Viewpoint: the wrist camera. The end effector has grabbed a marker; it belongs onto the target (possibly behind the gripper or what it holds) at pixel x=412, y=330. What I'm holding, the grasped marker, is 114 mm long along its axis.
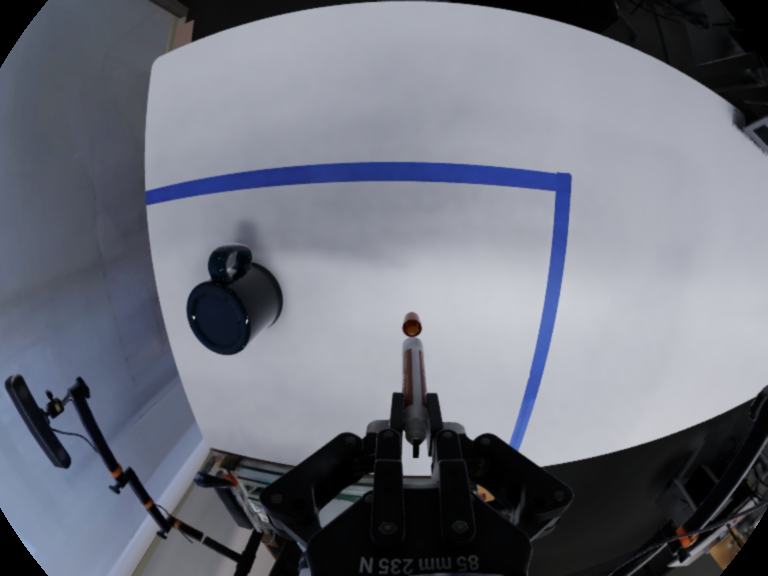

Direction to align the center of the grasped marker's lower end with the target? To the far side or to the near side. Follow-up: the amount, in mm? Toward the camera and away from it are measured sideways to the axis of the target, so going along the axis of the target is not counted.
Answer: near side, 3 mm
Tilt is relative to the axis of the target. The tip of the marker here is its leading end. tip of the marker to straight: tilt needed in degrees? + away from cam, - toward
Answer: +4°
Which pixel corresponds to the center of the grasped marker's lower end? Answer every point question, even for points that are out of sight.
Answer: [412, 345]
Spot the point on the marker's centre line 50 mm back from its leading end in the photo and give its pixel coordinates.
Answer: [414, 383]
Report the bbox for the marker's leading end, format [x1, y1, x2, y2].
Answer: [402, 336, 423, 354]
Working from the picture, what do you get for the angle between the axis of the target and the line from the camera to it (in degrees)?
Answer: 25°
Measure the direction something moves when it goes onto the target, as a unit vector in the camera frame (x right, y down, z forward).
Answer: [0.07, -0.29, 0.95]
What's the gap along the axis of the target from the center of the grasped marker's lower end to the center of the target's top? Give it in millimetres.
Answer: 23 mm
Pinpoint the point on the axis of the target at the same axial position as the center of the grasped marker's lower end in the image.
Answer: [412, 342]
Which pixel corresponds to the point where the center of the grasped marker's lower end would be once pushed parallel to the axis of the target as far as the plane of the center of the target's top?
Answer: [412, 334]
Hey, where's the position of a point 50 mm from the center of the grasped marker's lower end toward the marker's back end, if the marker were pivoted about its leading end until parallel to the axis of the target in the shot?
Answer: [413, 378]
